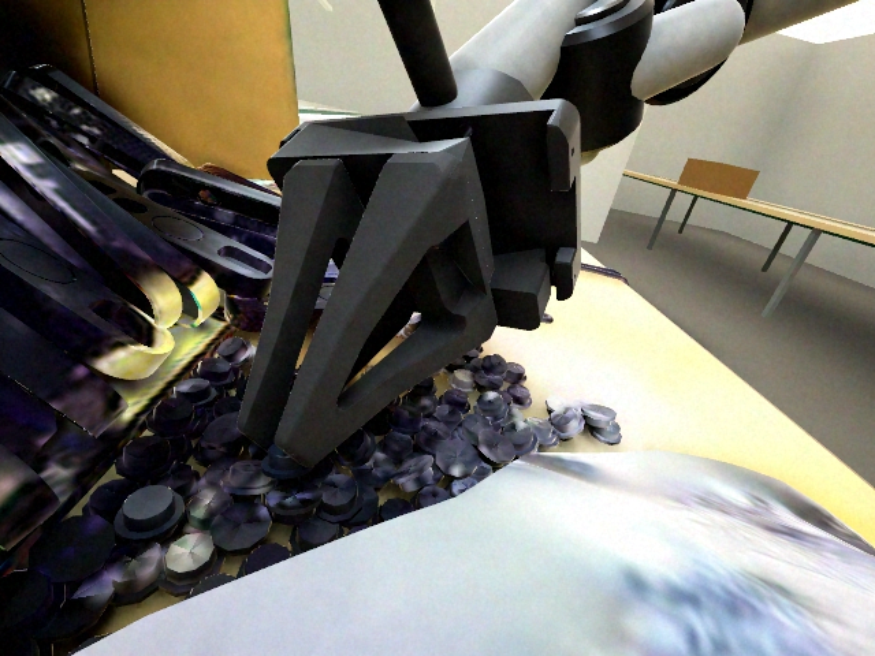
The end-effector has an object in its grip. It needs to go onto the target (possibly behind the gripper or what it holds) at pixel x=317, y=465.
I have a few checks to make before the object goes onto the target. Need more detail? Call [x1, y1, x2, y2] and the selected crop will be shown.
[200, 360, 390, 550]
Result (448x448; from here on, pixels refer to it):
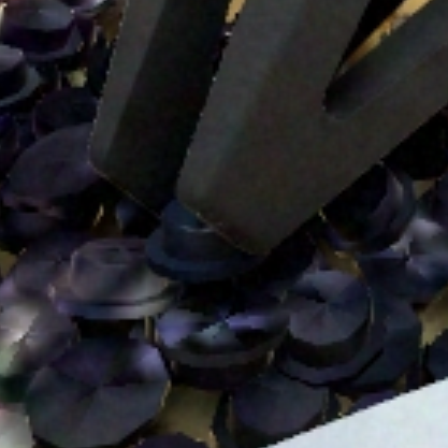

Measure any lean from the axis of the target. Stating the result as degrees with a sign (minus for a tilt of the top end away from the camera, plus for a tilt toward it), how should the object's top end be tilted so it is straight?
+17°

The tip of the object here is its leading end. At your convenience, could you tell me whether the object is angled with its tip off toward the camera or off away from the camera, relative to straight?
Toward

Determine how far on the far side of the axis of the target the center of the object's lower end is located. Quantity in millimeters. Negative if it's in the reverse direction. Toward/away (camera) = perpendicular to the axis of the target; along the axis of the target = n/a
-5

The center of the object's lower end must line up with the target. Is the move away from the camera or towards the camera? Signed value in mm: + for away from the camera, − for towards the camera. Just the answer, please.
+5
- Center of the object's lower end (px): [209, 249]
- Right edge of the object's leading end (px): [272, 245]
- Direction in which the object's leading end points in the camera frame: [-0.07, 0.98, 0.19]
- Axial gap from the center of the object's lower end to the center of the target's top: 6 mm
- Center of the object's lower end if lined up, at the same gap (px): [280, 213]
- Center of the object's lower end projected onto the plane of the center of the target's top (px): [207, 288]
